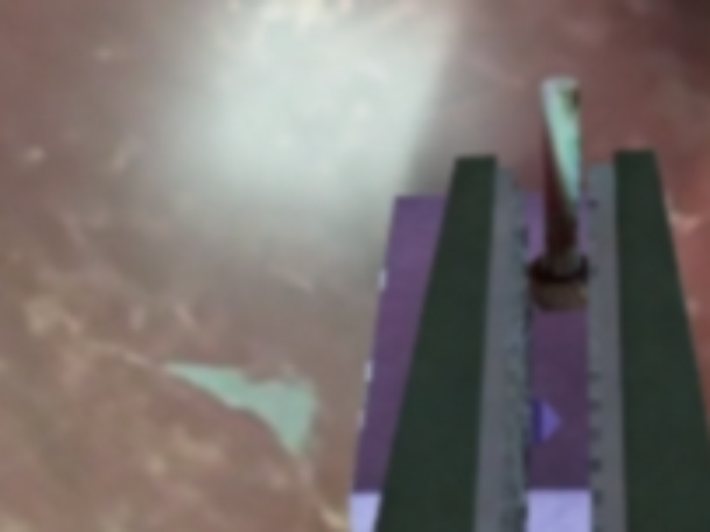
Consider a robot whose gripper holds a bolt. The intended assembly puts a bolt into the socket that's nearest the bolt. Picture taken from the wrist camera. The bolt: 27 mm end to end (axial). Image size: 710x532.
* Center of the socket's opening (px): (519, 421)
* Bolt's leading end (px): (561, 296)
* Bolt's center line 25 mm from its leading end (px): (553, 99)
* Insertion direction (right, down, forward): [0.06, 0.89, 0.46]
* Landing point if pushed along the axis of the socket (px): (566, 432)
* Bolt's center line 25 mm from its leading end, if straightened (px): (555, 105)
